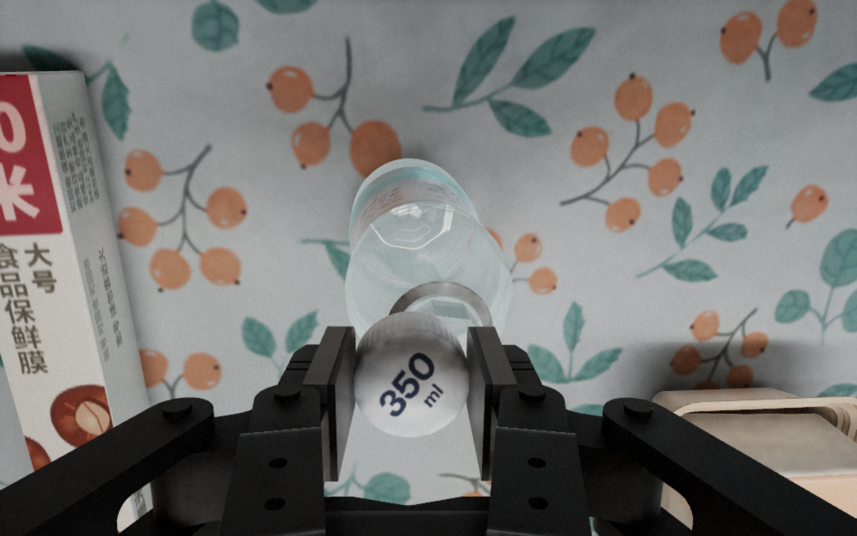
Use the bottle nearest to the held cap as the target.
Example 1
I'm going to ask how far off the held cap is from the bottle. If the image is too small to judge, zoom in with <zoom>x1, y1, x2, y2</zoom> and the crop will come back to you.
<zoom>300, 210, 610, 520</zoom>
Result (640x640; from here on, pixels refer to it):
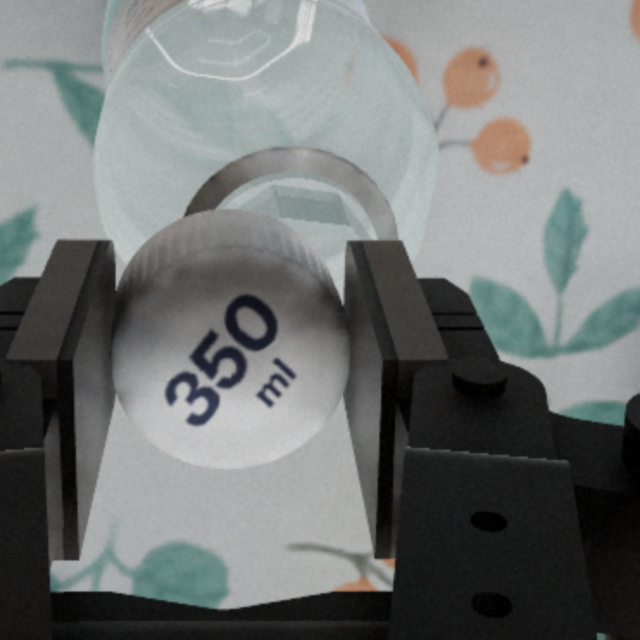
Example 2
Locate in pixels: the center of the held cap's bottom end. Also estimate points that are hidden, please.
(226, 315)
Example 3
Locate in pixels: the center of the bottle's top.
(299, 299)
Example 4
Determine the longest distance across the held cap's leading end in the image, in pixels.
225 px
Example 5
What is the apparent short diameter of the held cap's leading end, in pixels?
208 px
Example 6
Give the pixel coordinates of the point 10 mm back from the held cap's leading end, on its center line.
(230, 347)
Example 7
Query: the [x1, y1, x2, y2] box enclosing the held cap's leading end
[113, 208, 336, 417]
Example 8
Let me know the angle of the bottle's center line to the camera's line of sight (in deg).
28°
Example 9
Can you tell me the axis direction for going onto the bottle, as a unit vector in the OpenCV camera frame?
[-0.09, -0.33, 0.94]
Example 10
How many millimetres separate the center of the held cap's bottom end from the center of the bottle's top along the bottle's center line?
2 mm
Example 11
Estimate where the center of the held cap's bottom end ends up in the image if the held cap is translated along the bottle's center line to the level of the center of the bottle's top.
(225, 308)
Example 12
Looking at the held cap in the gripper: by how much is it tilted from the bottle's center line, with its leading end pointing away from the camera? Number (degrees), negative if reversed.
5
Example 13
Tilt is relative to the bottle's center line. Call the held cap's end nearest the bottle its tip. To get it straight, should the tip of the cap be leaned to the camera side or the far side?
Lean it 5° to the camera side.
